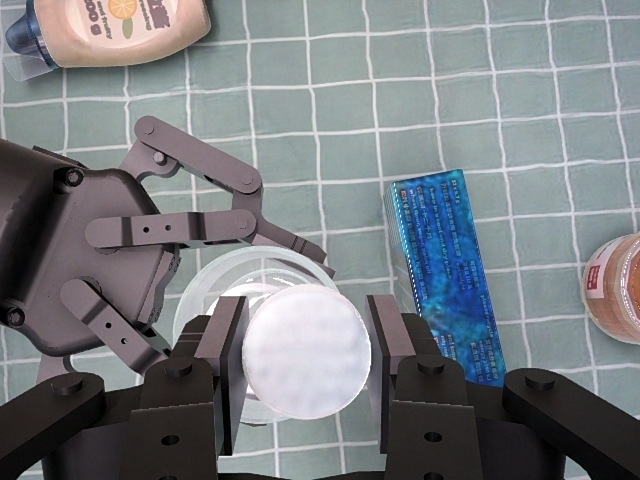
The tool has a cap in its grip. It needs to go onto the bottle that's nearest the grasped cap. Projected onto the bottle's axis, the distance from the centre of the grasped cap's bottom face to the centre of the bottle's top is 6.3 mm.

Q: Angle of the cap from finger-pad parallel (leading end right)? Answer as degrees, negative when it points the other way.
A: -1

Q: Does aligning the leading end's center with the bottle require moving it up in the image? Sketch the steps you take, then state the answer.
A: Leading end at [306, 343], bottle at [251, 340]
Gap along the axis ≈ 6.3 mm
Pushed straight on, it lands at [306, 342]
Its miss has a component of 2.8 px down in the image
Scale that way ≈ 3.9 px/mm
Offset = 2.8 / 3.9 = 0.7 mm
So: Yes

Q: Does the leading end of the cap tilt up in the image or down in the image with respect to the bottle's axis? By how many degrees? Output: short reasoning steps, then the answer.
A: Leading end at [306, 343]
10 mm back along its center line: [306, 353]
If it were straight, that would be at [307, 346]
The difference has a component of 7.3 px down in the image
At about 4.32 px/mm, that's 7.3 / 4.32 = 1.7 mm
Its tail end leans asin(1.7 / 10) = 10° that way, so its leading end points up in the image
So: Up, 10 deg
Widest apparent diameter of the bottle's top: 102 px
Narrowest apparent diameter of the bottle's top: 100 px
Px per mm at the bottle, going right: 3.9
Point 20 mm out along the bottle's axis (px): [245, 343]
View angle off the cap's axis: 13 deg
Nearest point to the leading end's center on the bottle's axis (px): [250, 341]
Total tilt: 10 deg
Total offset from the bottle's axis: 14.1 mm
